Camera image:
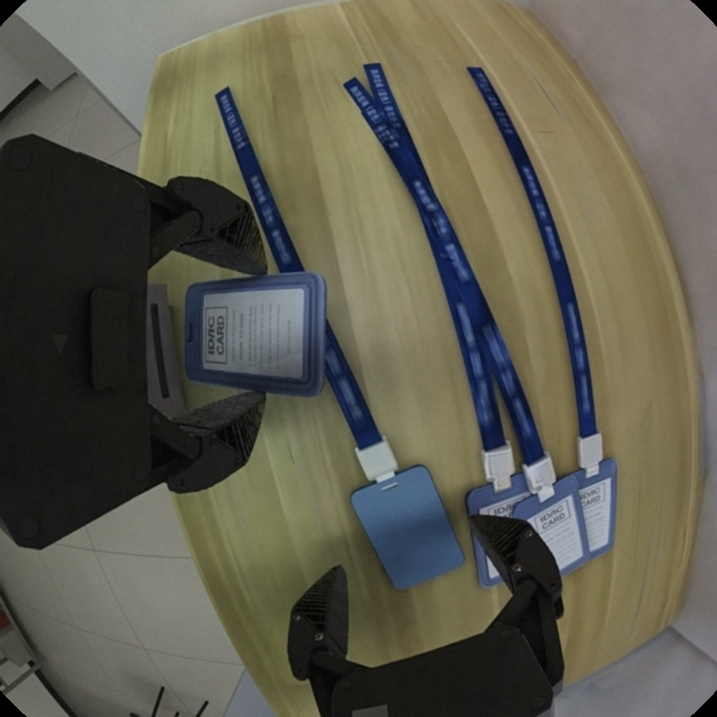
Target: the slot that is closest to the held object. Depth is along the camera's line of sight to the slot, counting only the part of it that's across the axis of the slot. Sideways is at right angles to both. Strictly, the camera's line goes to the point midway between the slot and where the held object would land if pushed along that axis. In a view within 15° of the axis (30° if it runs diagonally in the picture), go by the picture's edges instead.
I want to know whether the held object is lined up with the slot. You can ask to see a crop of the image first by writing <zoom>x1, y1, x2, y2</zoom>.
<zoom>80, 130, 380, 430</zoom>
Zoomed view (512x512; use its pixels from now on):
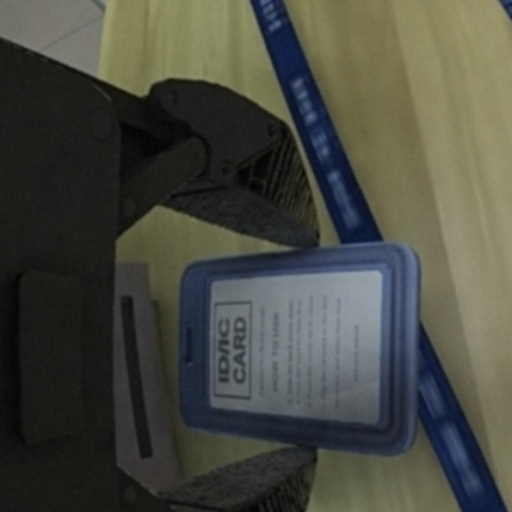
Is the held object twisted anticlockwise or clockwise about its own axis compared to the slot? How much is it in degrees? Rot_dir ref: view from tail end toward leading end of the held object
1 degree anticlockwise
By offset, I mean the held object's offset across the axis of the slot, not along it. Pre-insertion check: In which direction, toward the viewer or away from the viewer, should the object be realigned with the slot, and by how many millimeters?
Toward the viewer, 19.0 mm
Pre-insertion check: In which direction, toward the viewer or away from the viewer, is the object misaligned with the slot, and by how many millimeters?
Away from the viewer, 19.0 mm
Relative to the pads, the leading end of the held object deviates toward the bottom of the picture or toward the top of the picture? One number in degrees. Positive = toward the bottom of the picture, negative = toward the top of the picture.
0
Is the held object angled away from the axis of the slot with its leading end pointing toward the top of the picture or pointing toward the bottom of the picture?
Up
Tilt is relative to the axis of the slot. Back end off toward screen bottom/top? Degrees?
Toward screen bottom, 20°
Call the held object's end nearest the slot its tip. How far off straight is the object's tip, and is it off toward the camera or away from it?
5°, toward the camera
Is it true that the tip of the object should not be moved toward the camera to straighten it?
Yes
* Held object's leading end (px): x=181, y=345
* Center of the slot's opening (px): x=134, y=375
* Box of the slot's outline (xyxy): [119, 295, 153, 459]
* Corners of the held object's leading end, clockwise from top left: x=178, y=272, x=187, y=273, x=186, y=417, x=177, y=418
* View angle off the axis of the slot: 25 degrees
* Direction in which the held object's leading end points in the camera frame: [-0.94, -0.06, 0.35]
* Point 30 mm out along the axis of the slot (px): x=162, y=357
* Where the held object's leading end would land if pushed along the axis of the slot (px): x=166, y=354
